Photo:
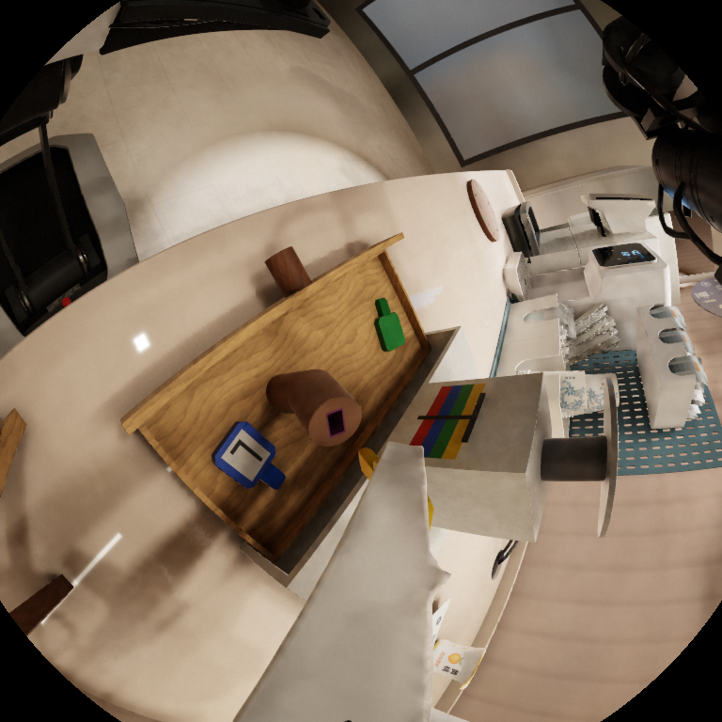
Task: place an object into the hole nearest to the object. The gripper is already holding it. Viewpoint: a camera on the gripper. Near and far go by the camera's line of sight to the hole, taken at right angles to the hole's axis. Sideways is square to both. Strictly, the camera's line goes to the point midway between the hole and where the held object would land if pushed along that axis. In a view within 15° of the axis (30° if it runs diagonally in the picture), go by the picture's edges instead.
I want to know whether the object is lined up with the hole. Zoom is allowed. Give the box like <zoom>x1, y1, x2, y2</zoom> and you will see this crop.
<zoom>310, 400, 410, 500</zoom>
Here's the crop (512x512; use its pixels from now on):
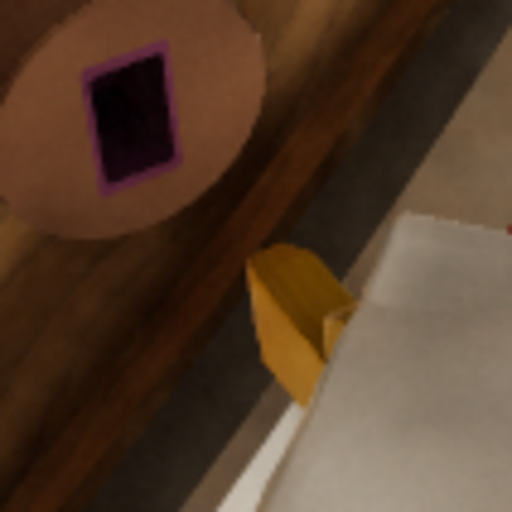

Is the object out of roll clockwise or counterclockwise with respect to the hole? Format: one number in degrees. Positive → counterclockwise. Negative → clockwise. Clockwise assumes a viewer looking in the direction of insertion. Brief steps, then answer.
Across its leading end, its midline runs from (244, 295) to (290, 273)
Matched to the hole, that would run from (244, 294) to (290, 273)
So it's rolled about 2° counterclockwise
=> 2

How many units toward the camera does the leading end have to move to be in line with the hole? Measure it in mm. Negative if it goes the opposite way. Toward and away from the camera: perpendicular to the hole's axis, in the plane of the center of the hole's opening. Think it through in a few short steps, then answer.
Leading end at (267, 284), hole at (133, 120)
Gap along the axis ≈ 15.9 mm
Pushed straight in, it lands at (169, 165)
Its miss has a component of 57.9 px away from the camera
Scale that way ≈ 8.61 px/mm
Offset = 57.9 / 8.61 = 6.7 mm
=> 6.7

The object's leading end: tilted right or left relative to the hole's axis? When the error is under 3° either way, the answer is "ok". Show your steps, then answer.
Leading end at (267, 284)
10 mm back along its center line: (338, 368)
If it were straight, that would be at (338, 368)
The difference has a component of 0.0 px left
At about 14.07 px/mm, that's 0.0 / 14.07 = 0.0 mm
Its rear end leans asin(0.0 / 10) = 0° that way
=> ok
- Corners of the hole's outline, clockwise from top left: (88, 79), (162, 51), (175, 158), (105, 186)
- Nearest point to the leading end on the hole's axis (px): (231, 240)
